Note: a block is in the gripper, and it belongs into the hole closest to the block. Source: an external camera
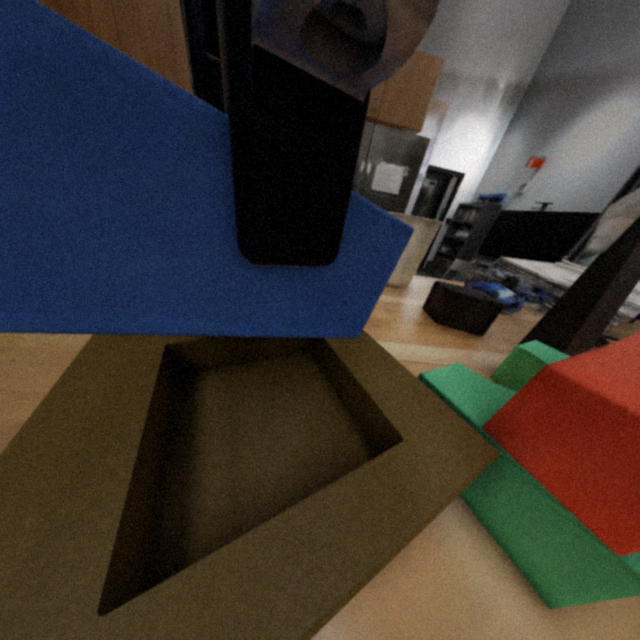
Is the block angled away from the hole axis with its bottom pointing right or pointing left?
Left

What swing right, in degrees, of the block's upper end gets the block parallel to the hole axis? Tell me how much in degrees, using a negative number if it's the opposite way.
-11.8

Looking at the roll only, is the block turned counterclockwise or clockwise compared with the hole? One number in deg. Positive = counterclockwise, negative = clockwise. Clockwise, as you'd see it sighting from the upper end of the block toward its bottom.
0.5

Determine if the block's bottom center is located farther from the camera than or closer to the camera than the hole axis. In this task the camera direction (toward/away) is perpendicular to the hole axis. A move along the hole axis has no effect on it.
Farther

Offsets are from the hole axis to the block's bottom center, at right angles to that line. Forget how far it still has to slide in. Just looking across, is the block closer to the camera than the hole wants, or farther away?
farther away

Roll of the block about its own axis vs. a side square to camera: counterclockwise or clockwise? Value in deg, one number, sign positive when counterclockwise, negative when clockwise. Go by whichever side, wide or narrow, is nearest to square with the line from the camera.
8.8

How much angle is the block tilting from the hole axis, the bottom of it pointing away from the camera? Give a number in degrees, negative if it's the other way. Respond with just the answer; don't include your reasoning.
-1.5

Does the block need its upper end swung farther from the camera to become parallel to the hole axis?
No

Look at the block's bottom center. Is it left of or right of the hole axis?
Left

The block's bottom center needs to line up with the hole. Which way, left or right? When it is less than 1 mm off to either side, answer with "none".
Right
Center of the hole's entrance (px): (268, 385)
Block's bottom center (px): (232, 281)
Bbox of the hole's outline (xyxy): [93, 324, 404, 623]
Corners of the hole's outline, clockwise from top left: (165, 344), (313, 324), (404, 440), (93, 623)
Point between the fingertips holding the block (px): (255, 251)
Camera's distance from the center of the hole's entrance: 8.4 cm
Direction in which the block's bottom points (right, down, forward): [-0.34, 0.85, 0.40]
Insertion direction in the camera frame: [-0.16, 0.85, 0.50]
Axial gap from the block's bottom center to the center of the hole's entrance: 35 mm
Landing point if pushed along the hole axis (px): (237, 350)
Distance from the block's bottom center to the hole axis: 26 mm
